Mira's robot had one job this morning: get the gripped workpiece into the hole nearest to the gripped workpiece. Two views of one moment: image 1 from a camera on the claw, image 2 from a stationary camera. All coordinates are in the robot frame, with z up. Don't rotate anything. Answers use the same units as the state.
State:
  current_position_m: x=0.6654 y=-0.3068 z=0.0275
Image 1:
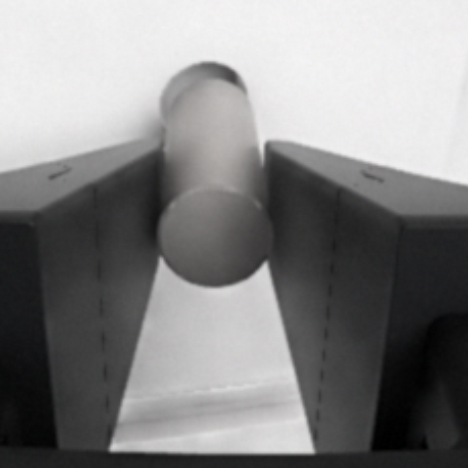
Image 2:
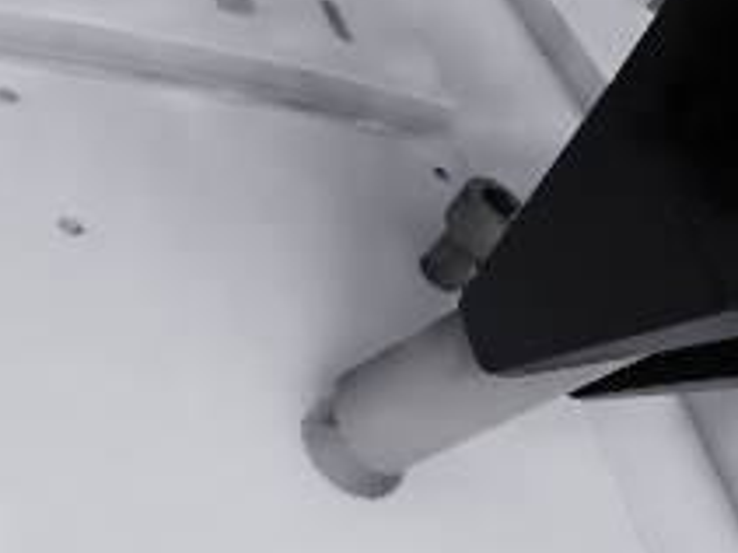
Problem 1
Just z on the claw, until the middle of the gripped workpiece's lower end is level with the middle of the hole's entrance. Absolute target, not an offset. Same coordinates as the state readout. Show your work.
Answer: Now at x=0.6654 y=-0.3068 z=0.0275
Move by x=0.0000 y=0.0000 z=-0.0054
x: 0.6654 + 0.0000 = 0.6654
y: -0.3068 + 0.0000 = -0.3068
z: 0.0275 - 0.0054 = 0.0221
Answer: x=0.6654 y=-0.3068 z=0.0221
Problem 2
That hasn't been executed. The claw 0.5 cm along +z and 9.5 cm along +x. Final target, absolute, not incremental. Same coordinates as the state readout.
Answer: x=0.7604 y=-0.3068 z=0.0325
